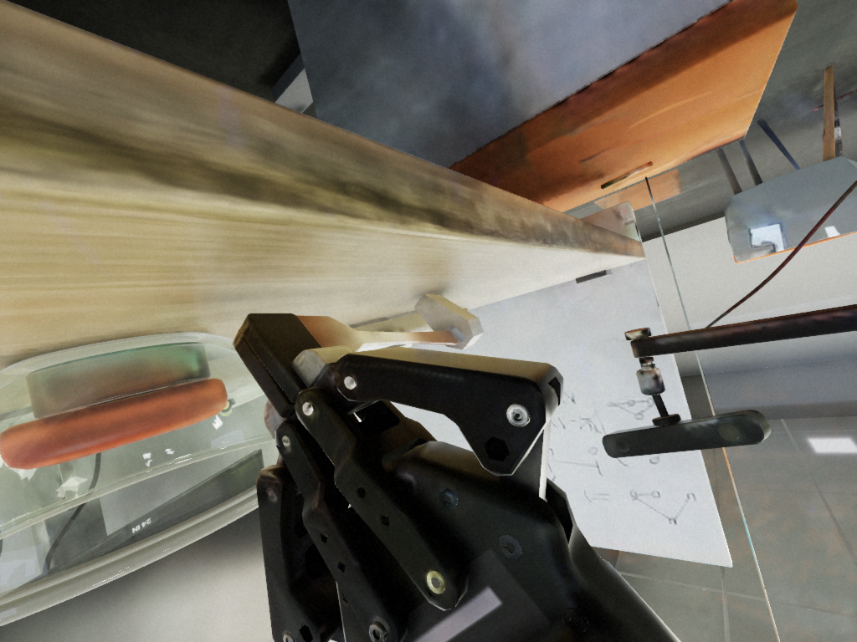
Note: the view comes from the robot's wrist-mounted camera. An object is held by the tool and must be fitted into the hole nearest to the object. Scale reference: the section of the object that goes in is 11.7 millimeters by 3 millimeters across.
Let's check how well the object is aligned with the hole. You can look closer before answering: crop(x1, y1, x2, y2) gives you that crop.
crop(380, 290, 480, 390)
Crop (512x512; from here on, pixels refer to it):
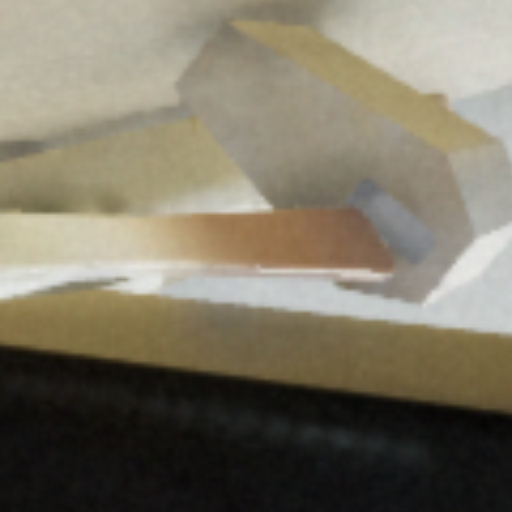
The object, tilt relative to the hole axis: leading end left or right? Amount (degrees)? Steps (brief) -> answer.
Leading end at (375, 243)
50 mm back along its center line: (191, 245)
If it were straight, that would be at (274, 279)
The difference has a component of 87.4 px left
At about 7.96 px/mm, that's 87.4 / 7.96 = 11.0 mm
Its tail end leans asin(11.0 / 50) = 13° that way, so its leading end points right
Answer: Right, 13°
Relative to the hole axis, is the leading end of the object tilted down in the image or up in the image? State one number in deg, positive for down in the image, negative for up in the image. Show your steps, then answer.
Leading end at (375, 243)
50 mm back along its center line: (191, 245)
If it were straight, that would be at (274, 279)
The difference has a component of 30.6 px up in the image
At about 8.34 px/mm, that's 30.6 / 8.34 = 3.7 mm
Its tail end leans asin(3.7 / 50) = 4° that way, so its leading end points down in the image
Answer: 4
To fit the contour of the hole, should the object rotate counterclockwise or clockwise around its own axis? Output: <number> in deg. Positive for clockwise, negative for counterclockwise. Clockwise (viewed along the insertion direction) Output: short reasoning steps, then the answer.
Across its leading end, its midline runs from (356, 212) to (394, 274)
Matched to the hole, that would run from (350, 218) to (400, 268)
So it's rolled about 15° clockwise
Answer: -15
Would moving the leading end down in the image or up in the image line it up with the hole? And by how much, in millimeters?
Up, 2.9 mm
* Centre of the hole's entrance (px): (391, 221)
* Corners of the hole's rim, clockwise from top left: (366, 175), (440, 239), (416, 268), (342, 203)
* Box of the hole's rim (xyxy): [342, 175, 440, 268]
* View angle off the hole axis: 14°
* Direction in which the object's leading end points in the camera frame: [0.50, 0.04, 0.86]
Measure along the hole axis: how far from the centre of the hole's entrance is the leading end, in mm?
Hard to tell when looking along the axis: about 0 to 21 mm. A side view would settle it.
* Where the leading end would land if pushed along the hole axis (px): (382, 240)
